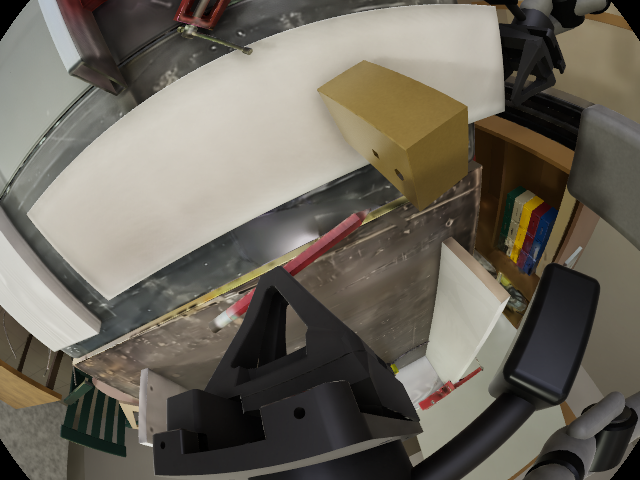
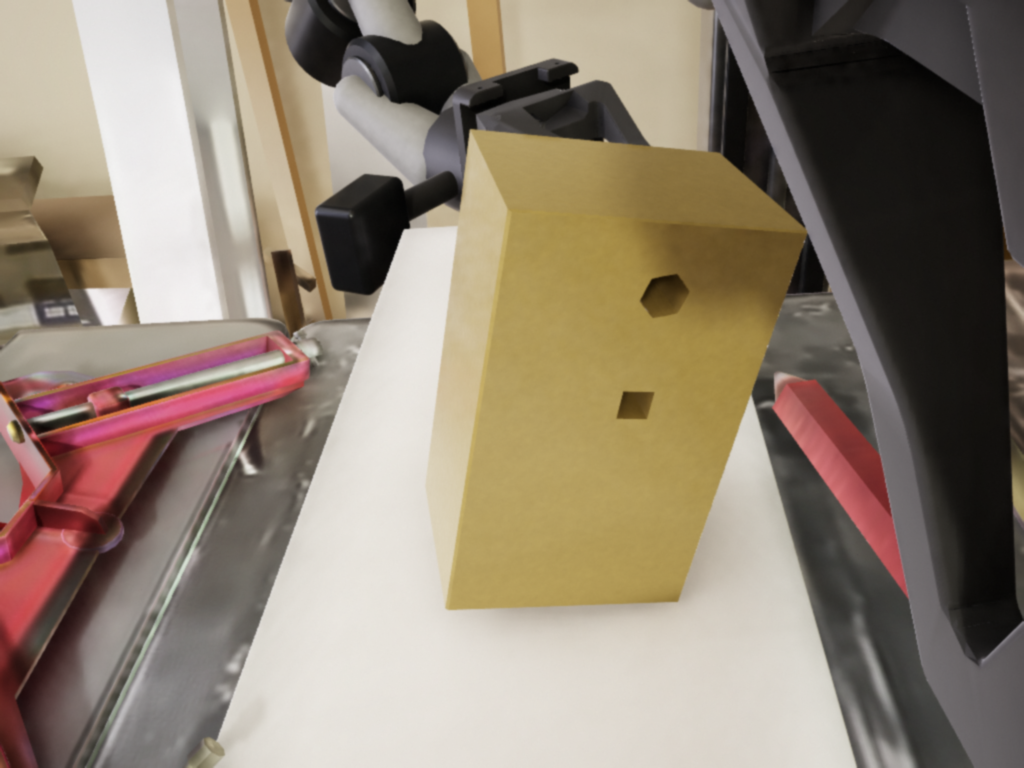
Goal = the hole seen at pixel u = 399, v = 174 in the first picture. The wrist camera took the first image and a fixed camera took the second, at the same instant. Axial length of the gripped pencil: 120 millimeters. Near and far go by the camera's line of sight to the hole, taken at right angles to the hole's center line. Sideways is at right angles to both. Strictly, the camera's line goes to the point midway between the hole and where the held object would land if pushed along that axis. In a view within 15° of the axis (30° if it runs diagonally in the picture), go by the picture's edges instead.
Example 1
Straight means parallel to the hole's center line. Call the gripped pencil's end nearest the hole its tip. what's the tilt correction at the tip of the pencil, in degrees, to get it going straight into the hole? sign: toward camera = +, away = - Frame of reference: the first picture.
+9°
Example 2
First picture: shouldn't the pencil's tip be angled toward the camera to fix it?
yes
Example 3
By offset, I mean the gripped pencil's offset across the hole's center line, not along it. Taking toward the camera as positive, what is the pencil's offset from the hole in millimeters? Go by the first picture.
-10 mm
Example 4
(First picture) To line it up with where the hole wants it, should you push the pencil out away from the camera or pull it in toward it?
Pull in
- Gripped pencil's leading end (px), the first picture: (371, 208)
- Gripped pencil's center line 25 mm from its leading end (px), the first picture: (336, 234)
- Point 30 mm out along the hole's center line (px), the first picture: (356, 206)
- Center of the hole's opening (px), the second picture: (664, 296)
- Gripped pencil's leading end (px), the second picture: (776, 373)
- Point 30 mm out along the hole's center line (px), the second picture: (731, 391)
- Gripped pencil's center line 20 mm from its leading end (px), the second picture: (827, 438)
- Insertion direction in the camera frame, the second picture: [-0.19, -0.55, 0.82]
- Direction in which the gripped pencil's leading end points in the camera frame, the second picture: [-0.08, -0.46, 0.89]
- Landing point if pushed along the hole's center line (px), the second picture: (721, 304)
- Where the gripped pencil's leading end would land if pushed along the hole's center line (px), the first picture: (401, 185)
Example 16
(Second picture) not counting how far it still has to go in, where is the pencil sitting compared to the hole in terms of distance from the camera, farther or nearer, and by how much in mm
farther, 9 mm
